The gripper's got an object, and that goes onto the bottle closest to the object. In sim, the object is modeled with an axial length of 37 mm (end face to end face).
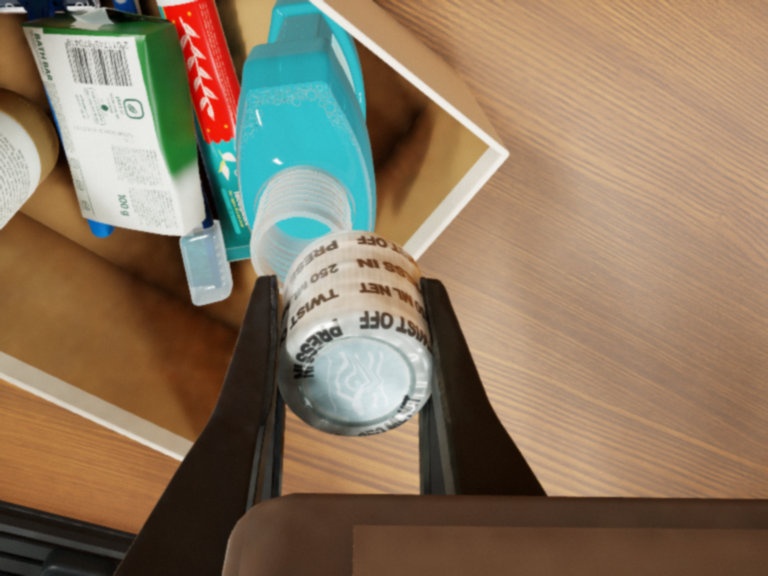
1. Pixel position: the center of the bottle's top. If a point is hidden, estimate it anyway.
(300, 256)
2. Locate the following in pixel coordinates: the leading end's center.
(353, 284)
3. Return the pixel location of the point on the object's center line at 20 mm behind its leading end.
(355, 333)
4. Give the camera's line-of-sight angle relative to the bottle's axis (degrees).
29
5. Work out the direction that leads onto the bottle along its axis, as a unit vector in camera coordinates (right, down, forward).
[-0.06, -0.52, 0.85]
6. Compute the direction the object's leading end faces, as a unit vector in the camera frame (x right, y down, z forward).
[-0.05, -0.52, 0.85]
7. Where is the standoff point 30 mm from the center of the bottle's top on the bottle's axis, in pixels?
(292, 329)
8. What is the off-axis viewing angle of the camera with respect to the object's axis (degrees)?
31
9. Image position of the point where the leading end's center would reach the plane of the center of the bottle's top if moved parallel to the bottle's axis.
(353, 278)
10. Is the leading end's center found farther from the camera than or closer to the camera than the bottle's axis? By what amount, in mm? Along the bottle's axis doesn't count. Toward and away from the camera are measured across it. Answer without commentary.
5.6 mm farther
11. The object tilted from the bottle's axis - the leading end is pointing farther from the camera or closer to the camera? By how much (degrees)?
0 degrees
